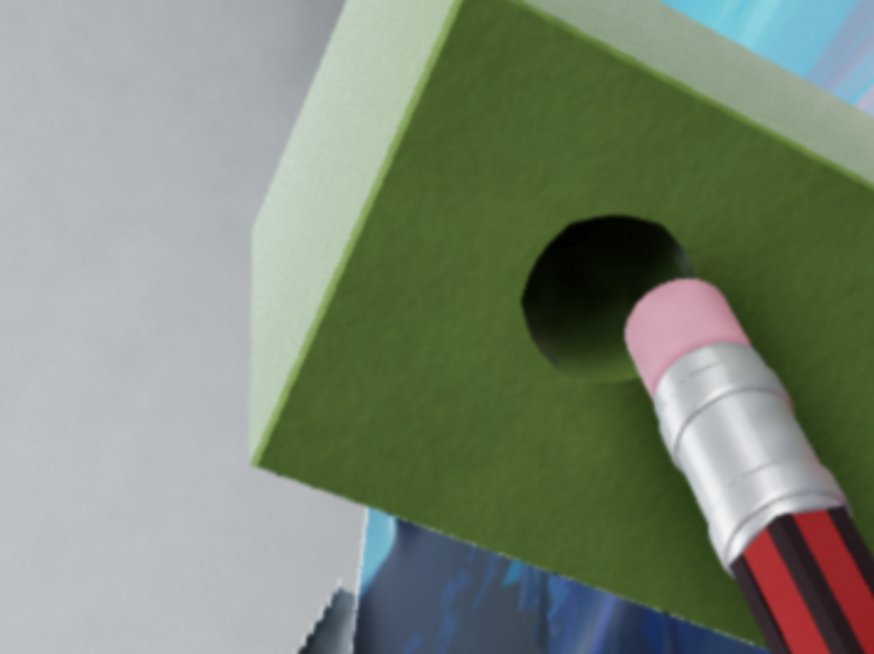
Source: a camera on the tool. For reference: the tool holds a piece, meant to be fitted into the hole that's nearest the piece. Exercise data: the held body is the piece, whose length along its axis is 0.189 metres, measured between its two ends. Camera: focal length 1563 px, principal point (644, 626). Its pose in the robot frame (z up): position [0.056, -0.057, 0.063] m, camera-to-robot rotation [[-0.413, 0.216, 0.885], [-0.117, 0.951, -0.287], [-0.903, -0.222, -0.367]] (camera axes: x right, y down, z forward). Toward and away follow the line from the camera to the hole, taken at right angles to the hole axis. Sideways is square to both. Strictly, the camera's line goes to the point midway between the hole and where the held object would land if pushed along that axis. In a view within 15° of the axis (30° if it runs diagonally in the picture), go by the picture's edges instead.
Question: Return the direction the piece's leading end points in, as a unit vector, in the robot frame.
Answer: [0.49, -0.84, 0.23]

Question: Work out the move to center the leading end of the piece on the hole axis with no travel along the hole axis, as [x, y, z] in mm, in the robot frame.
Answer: [0.4, 0.4, 4.0]

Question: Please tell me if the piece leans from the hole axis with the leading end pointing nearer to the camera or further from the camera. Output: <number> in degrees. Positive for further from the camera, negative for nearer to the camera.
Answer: -19

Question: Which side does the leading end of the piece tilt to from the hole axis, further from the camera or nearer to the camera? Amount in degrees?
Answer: nearer, 19°

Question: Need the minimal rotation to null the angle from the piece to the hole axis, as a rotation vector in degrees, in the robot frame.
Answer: [10, 9, 13]

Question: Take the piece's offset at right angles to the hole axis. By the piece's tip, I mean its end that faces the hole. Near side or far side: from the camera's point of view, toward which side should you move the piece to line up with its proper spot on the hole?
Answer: Near side

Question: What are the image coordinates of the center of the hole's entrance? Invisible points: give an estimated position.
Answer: (611, 301)

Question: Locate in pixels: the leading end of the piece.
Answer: (672, 317)

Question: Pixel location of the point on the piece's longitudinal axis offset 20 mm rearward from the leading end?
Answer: (782, 529)

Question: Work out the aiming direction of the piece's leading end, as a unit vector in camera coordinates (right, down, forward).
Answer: [-0.31, -0.74, 0.59]

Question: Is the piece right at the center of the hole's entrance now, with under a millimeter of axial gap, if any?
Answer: yes

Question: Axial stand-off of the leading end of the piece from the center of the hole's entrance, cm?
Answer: 0.10 cm

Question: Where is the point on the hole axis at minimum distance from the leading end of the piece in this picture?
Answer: (614, 306)

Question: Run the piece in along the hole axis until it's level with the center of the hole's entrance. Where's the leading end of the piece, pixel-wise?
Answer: (669, 311)

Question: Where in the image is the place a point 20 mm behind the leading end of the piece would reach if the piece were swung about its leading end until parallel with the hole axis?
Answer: (750, 449)
